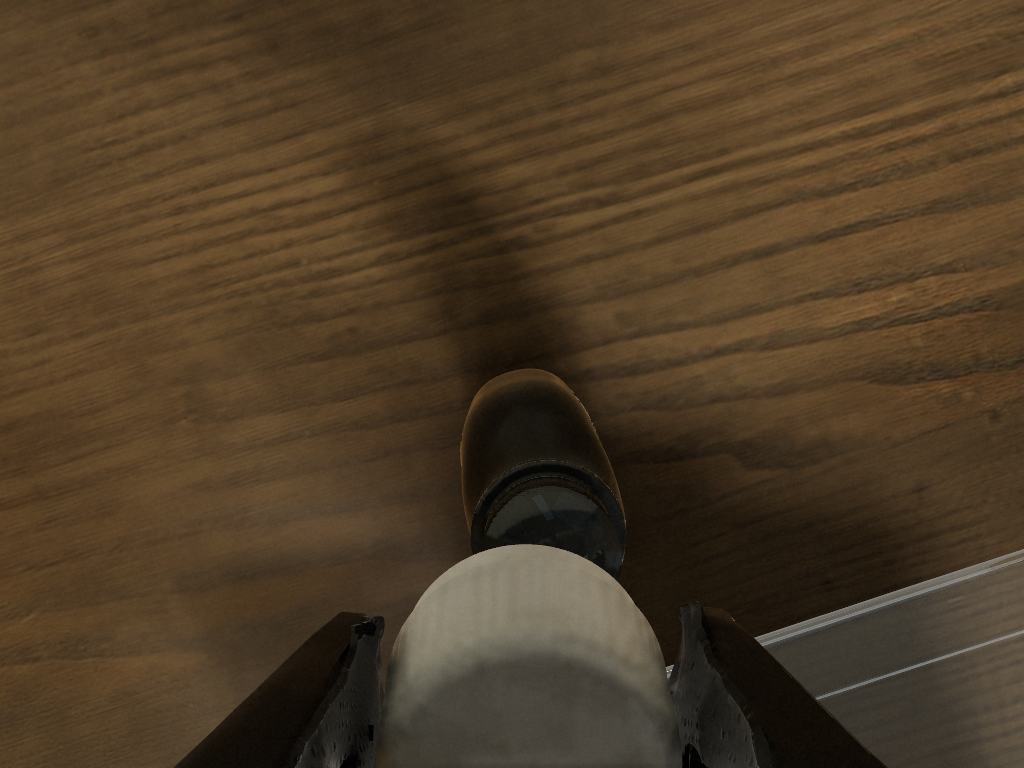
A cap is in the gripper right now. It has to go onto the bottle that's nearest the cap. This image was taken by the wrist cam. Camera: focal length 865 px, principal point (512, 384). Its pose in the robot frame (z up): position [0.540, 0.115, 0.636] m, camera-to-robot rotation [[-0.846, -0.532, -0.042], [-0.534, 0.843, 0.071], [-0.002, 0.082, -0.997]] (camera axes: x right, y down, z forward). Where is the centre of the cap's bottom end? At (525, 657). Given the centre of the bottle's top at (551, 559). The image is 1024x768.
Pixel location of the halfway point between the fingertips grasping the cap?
(526, 653)
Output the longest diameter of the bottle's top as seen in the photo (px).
142
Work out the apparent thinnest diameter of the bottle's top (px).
136
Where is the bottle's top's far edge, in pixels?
(558, 628)
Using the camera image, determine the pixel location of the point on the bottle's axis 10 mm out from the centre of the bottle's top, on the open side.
(554, 577)
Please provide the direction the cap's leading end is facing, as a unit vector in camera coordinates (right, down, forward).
[0.00, -0.22, 0.98]
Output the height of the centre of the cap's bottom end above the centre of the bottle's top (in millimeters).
46.3
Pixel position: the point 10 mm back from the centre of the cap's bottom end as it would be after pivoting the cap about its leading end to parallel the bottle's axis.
(526, 695)
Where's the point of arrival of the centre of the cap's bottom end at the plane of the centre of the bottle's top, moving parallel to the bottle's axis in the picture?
(521, 550)
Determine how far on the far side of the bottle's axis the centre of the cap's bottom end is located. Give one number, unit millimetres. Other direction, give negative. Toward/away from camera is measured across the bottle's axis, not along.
-2.2
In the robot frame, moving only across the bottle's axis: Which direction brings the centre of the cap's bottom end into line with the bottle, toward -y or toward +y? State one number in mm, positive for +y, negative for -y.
-1.3
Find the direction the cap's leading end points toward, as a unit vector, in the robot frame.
[0.08, -0.11, -0.99]
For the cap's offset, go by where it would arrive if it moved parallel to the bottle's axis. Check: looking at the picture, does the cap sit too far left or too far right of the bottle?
Too far left
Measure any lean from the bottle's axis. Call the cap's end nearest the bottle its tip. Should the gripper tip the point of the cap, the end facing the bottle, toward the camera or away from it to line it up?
Away from it
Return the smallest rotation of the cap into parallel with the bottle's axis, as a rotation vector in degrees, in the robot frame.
[6, 5, 0]
